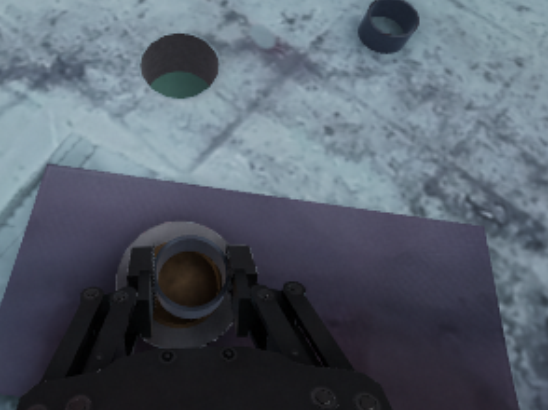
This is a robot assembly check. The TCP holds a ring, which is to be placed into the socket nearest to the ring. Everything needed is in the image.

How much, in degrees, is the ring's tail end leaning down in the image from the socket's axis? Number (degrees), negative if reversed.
-6
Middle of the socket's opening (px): (179, 282)
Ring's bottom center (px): (190, 281)
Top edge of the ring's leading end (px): (189, 247)
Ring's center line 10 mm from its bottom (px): (190, 274)
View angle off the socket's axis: 9 degrees
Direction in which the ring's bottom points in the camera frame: [-0.01, 0.46, 0.89]

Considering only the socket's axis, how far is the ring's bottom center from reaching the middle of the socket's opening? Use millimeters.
Unclear from nearly end-on: roughly 0 to 10 mm. A look from the side would help.
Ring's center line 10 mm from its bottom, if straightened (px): (190, 277)
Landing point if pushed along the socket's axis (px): (189, 283)
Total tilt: 6 degrees
